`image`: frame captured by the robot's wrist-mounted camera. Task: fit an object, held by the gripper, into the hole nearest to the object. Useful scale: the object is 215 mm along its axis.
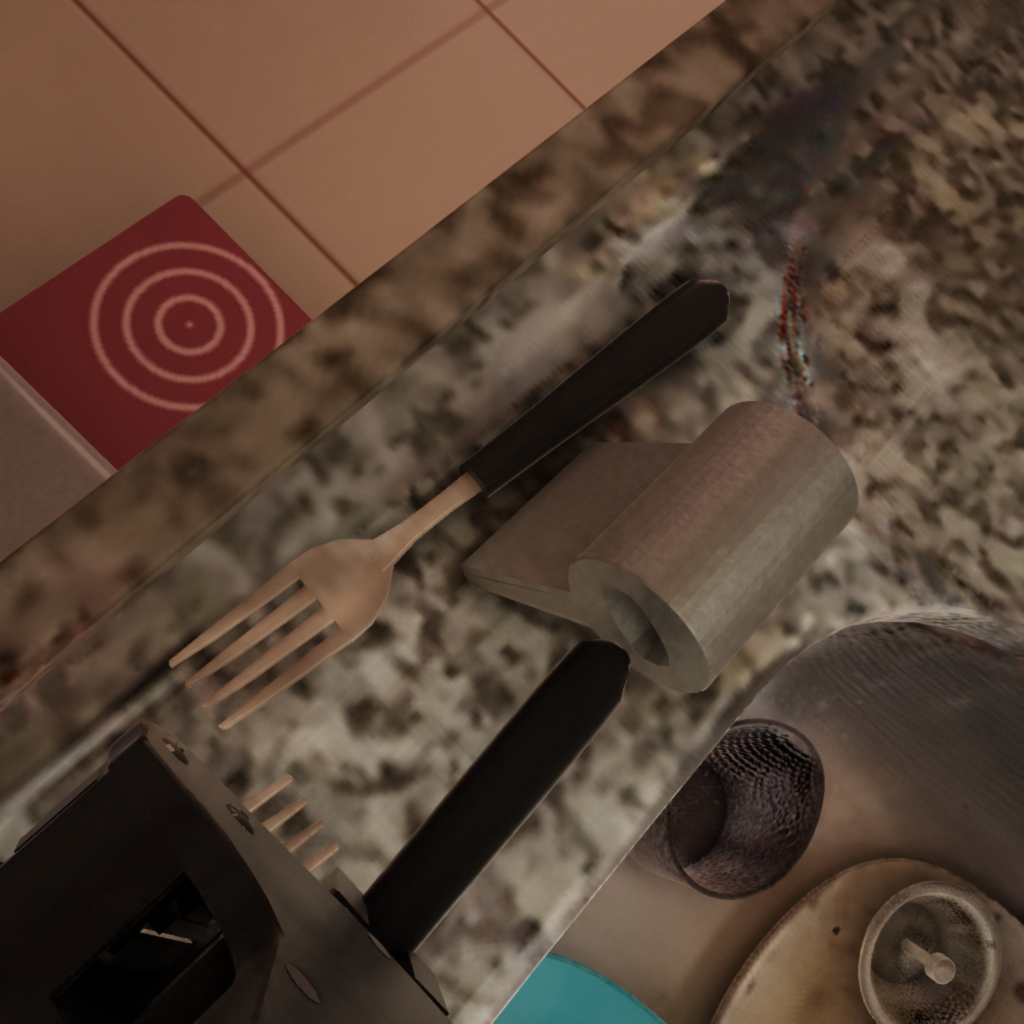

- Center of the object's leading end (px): (613, 655)
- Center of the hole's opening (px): (635, 627)
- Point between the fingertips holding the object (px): (346, 962)
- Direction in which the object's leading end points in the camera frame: [0.58, -0.53, 0.62]
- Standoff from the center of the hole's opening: 5.0 mm
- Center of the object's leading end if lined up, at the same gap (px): (620, 644)
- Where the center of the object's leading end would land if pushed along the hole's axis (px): (628, 638)
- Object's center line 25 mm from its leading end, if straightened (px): (532, 742)
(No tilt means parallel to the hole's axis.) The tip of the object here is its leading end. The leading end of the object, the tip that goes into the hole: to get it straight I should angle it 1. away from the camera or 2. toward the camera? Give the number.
2
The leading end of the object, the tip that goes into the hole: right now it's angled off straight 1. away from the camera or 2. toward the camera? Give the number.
1
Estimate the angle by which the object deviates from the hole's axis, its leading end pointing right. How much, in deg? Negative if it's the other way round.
-2
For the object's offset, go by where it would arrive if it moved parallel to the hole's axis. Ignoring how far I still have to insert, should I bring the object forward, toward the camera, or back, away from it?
I should bring it forward.
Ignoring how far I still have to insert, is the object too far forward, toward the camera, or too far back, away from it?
It's too far back.
